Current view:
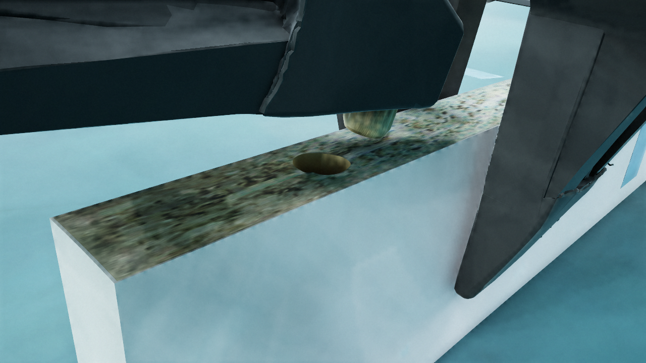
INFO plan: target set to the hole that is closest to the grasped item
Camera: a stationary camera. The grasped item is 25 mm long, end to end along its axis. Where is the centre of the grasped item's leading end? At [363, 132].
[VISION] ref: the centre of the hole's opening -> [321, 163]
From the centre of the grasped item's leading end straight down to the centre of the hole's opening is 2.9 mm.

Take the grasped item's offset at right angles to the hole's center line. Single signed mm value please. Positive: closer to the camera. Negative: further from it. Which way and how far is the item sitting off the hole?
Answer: -6.3
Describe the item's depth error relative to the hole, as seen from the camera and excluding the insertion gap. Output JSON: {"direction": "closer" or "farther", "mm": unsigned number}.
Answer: {"direction": "farther", "mm": 6.3}
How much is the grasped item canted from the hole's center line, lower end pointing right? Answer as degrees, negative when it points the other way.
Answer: -13
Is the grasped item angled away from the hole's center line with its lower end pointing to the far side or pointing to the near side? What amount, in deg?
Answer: Near side, 7°
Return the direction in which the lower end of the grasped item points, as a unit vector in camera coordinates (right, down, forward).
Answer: [-0.29, 0.90, 0.33]
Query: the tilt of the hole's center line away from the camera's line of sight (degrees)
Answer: 66°
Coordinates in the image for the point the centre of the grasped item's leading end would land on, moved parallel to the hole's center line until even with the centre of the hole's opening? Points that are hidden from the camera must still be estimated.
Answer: [361, 150]
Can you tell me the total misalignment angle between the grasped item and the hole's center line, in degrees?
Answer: 14°
